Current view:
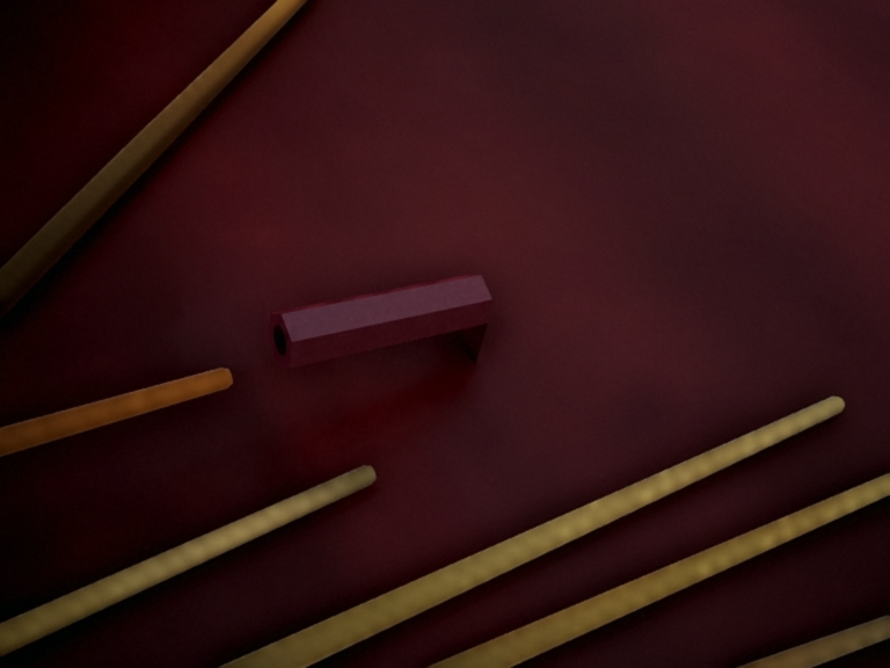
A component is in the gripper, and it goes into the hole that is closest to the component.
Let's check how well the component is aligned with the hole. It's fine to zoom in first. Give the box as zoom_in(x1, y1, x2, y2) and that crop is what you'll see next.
zoom_in(100, 230, 350, 480)
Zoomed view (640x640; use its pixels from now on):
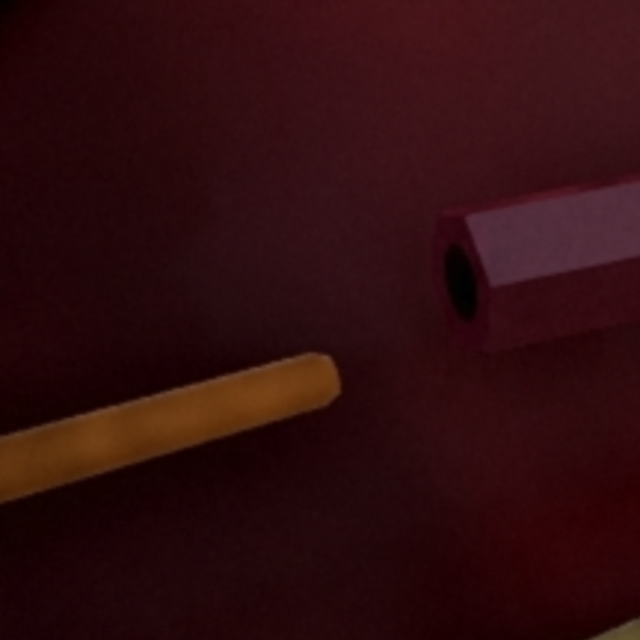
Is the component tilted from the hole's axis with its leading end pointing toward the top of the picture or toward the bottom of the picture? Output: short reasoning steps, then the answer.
Leading end at (333, 374)
20 mm back along its center line: (77, 447)
If it were straight, that would be at (76, 432)
The difference has a component of 16.0 px toward the bottom of the picture
At about 13.44 px/mm, that's 16.0 / 13.44 = 1.2 mm
Its rear end leans asin(1.2 / 20) = 3° that way, so its leading end points toward the top of the picture
Answer: up
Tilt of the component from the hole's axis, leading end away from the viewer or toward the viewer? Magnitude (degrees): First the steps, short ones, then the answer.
Leading end at (333, 374)
20 mm back along its center line: (77, 447)
If it were straight, that would be at (76, 432)
The difference has a component of 3.4 px away from the viewer
At about 2.99 px/mm, that's 3.4 / 2.99 = 1.1 mm
Its rear end leans asin(1.1 / 20) = 3° that way, so its leading end points toward the viewer
Answer: toward, 3 deg
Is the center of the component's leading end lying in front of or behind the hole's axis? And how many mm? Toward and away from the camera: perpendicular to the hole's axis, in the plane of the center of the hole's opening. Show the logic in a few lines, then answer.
Leading end at (333, 374), hole at (460, 282)
Gap along the axis ≈ 10.3 mm
Pushed straight in, it lands at (454, 347)
Its miss has a component of 19.6 px away from the viewer
Scale that way ≈ 4.51 px/mm
Offset = 19.6 / 4.51 = 4.3 mm
Answer: behind, 4.3 mm
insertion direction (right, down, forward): [0.84, -0.19, 0.50]
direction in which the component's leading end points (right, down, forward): [0.86, -0.25, 0.45]
